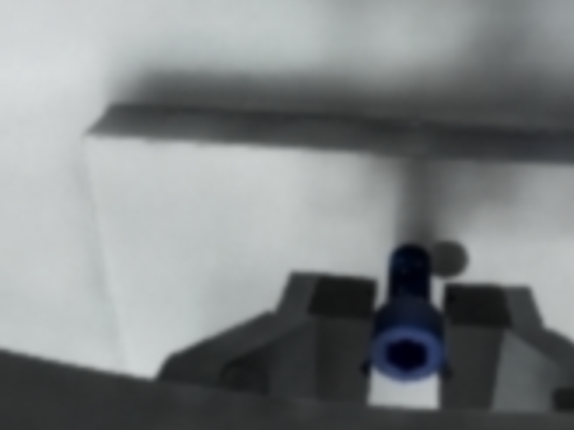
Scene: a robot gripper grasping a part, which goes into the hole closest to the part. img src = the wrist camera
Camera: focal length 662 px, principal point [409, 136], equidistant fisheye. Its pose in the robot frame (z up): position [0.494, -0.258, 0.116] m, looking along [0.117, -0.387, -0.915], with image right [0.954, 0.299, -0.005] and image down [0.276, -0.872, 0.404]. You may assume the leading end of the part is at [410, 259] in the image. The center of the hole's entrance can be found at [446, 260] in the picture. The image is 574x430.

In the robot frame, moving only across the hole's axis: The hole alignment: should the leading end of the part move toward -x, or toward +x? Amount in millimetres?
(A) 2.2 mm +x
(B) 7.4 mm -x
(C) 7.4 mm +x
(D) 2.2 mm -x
C
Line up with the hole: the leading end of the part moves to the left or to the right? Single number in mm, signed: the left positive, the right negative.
-7.1
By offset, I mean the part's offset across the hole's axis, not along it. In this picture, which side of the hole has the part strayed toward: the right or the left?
It has strayed toward the left.
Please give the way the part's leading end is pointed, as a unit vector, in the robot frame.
[0.02, -0.01, -1.00]
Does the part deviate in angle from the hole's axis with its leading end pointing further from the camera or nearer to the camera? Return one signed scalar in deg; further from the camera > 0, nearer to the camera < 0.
1
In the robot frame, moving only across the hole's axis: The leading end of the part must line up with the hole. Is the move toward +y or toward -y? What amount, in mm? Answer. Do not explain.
0.5 mm +y
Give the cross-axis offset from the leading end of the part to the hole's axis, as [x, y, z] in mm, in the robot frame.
[7.4, 0.5, 0.0]
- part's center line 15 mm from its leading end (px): [408, 305]
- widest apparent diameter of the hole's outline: 45 px
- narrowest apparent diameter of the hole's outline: 37 px
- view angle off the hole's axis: 35 degrees
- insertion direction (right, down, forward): [0.01, -0.40, 0.91]
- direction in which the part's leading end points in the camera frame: [0.02, -0.39, 0.92]
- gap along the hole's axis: 2.1 mm
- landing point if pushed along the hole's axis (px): [410, 253]
